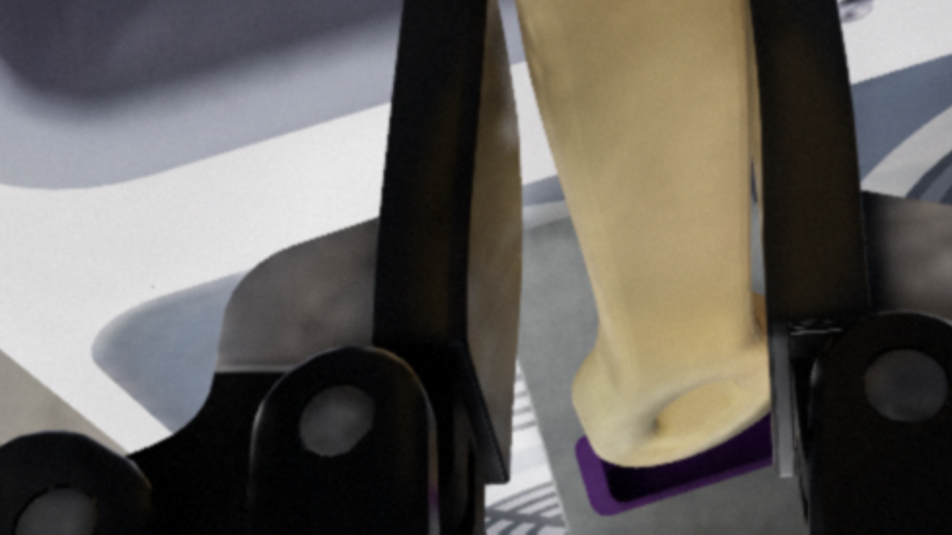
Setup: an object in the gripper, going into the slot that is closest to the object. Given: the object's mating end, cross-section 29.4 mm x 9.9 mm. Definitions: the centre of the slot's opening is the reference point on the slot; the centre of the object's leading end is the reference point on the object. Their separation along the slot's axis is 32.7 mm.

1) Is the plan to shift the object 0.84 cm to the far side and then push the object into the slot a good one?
Not yet. Swing the object's tail end 5° to the near side, pivoting on its leading end. Roll it 6° clockwise, as seen from its tail end. Then make that move, and slide it straight in.
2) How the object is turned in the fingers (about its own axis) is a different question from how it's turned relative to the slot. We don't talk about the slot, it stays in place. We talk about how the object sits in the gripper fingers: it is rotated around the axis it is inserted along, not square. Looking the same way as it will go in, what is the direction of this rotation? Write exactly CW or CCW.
CCW
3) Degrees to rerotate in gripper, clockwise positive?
+21°
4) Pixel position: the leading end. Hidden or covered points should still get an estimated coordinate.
(692, 425)
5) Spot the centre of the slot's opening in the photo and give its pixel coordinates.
(696, 442)
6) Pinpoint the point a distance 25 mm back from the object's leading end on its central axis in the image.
(680, 342)
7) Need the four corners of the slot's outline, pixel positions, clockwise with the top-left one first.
(592, 438), (776, 380), (802, 447), (614, 506)
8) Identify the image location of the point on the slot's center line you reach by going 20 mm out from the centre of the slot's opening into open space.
(691, 399)
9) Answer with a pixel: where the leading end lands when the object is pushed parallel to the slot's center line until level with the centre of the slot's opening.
(700, 493)
